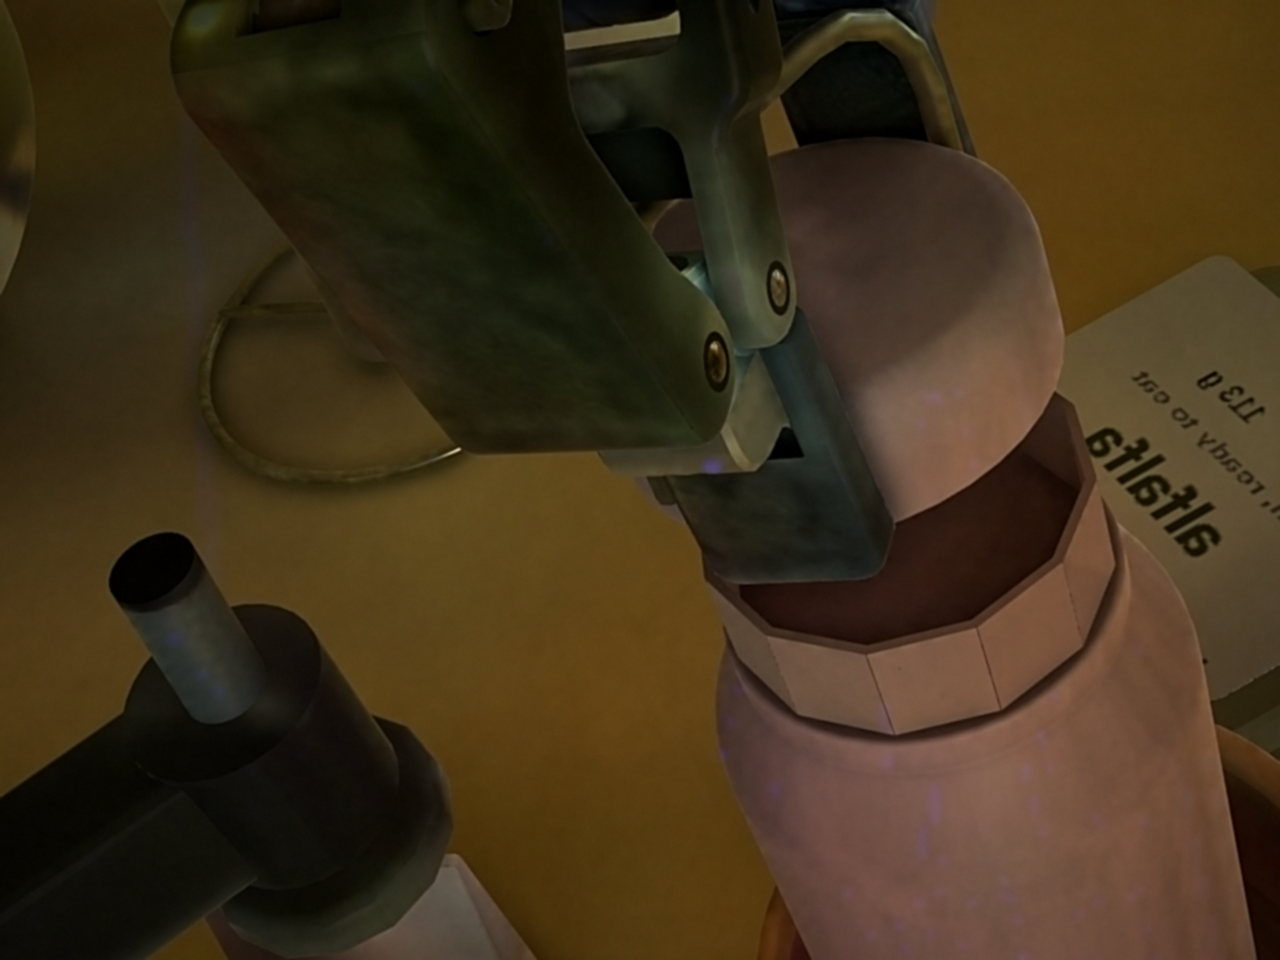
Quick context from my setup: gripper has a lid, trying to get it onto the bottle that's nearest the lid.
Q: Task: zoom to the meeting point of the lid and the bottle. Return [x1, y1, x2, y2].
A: [500, 150, 1280, 930]
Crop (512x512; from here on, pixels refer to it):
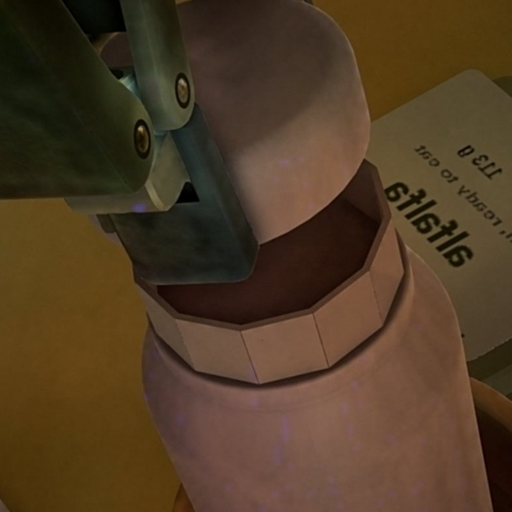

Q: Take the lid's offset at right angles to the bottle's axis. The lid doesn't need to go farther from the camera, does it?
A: No, it doesn't.

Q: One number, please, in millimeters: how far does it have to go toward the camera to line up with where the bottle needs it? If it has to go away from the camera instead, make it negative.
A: +11.5 mm

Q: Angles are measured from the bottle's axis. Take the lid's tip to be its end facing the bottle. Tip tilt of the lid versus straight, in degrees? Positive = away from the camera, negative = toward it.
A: -4.5°

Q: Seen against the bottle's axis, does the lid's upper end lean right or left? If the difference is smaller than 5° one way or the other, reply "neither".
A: neither

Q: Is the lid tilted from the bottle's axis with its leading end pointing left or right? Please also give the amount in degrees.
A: Right, 1.0°
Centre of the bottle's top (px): (255, 224)
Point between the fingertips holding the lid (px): (245, 171)
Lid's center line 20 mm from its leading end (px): (194, 75)
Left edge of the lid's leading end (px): (81, 200)
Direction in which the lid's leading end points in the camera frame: [0.32, 0.71, 0.63]
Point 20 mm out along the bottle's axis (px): (233, 154)
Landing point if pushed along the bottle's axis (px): (233, 188)
